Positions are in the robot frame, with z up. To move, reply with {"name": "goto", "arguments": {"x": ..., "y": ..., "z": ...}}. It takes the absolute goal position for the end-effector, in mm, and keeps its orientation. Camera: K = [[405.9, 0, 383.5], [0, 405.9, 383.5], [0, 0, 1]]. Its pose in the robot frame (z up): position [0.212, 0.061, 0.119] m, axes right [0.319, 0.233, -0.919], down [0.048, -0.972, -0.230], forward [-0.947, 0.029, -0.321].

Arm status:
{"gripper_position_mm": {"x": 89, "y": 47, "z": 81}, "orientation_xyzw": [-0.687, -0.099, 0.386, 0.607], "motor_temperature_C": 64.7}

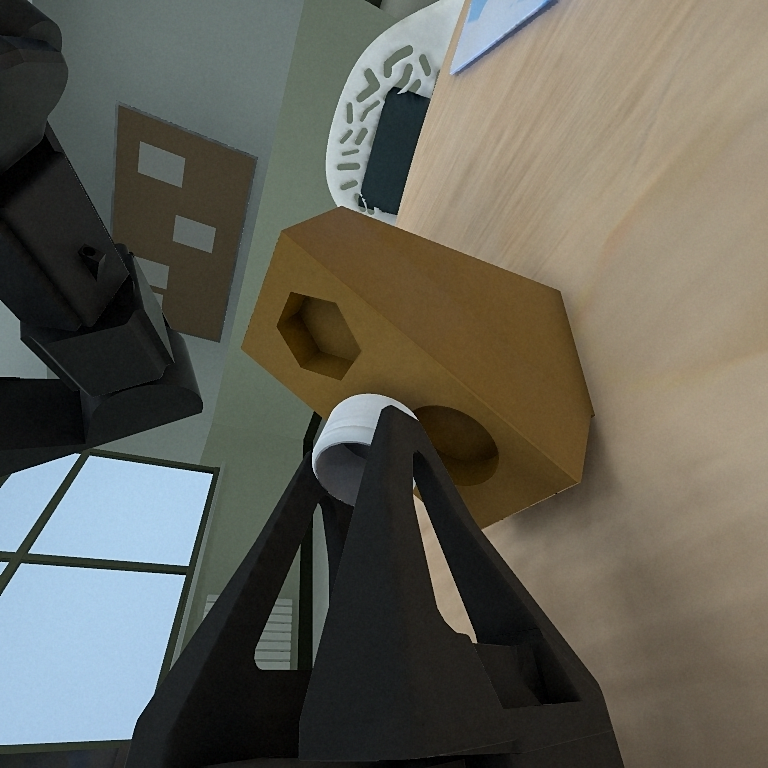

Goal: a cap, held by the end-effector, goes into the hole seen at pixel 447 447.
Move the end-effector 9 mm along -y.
{"name": "goto", "arguments": {"x": 89, "y": 38, "z": 81}}
